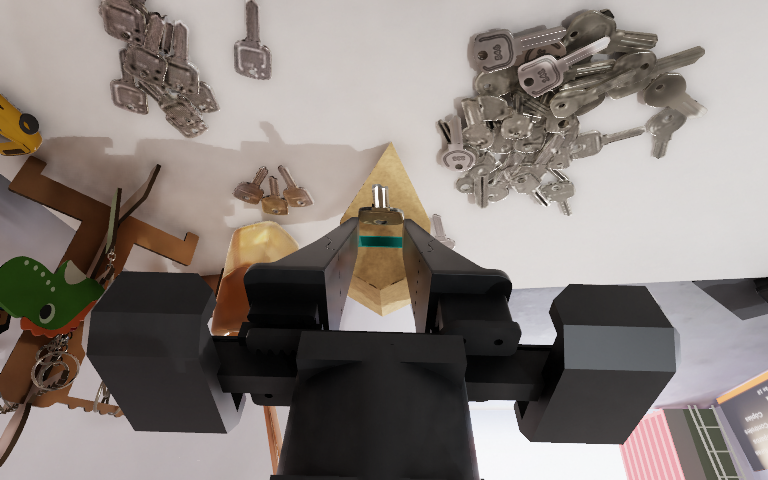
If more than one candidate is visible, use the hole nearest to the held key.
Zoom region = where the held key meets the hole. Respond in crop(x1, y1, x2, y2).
crop(300, 100, 480, 280)
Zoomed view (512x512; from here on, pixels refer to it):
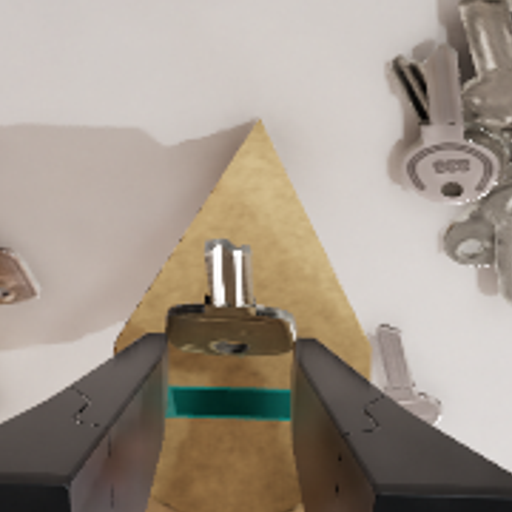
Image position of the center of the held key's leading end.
[232, 352]
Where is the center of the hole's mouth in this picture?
[237, 403]
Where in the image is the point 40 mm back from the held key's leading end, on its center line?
[224, 263]
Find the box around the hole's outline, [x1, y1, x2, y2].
[167, 388, 307, 418]
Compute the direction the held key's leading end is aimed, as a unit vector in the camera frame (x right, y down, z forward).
[0.02, 0.31, 0.95]
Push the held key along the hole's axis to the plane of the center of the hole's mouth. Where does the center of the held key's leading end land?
[237, 412]
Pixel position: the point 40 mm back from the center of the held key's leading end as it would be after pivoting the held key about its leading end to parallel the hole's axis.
[220, 201]
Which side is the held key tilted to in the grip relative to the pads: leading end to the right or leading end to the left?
right
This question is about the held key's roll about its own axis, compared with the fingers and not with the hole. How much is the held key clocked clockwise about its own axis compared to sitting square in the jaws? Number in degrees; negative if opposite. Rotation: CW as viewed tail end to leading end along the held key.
1.6
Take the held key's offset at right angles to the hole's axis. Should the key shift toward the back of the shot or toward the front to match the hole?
Toward the back
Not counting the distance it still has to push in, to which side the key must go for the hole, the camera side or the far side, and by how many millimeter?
To the far side, 2.1 mm.
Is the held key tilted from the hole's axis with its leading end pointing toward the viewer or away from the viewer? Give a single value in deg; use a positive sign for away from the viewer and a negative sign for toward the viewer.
16.5
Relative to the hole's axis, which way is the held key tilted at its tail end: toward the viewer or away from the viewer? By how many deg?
toward, 16.5°
